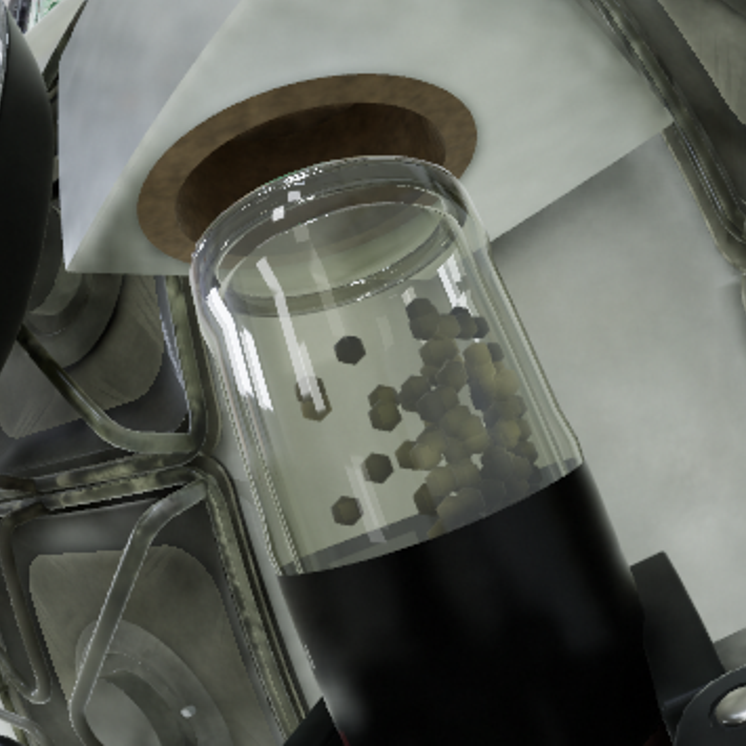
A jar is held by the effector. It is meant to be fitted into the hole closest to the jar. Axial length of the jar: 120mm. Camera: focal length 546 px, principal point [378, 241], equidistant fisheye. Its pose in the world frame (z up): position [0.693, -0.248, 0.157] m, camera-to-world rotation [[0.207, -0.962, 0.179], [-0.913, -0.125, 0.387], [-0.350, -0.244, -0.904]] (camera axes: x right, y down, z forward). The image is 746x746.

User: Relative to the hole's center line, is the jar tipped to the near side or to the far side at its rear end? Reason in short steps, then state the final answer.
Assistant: If it were straight, the jar would be seen about 66° from end-on
It's seen about 63° from end-on
Its rear end leans 66 - 63 = 3° to the near side, so its leading end points to the far side
Final answer: near side
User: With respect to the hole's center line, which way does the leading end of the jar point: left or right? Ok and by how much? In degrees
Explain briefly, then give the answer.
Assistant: Leading end at [329, 233]
50 mm back along its center line: [448, 553]
If it were straight, that would be at [441, 552]
The difference has a component of 5.5 px right
At about 7.44 px/mm, that's 5.5 / 7.44 = 0.7 mm
Its rear end leans asin(0.7 / 50) = 1° that way, so its leading end points left
Final answer: 1° left
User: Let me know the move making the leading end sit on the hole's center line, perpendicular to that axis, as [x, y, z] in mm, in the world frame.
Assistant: [-0.9, 1.3, -4.8]
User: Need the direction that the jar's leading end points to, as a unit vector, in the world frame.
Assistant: [0.82, 0.57, -0.05]
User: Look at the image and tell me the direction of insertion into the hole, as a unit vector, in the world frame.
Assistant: [0.84, 0.55, 0.00]
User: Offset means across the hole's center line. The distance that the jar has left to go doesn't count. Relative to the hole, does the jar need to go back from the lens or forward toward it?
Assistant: Back from the lens, 5.1 mm.
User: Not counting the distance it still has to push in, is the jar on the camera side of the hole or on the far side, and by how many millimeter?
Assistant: On the camera side, 5.1 mm.
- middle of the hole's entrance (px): [316, 193]
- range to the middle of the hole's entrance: 9.4 cm
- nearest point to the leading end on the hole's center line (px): [333, 245]
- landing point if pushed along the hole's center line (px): [311, 179]
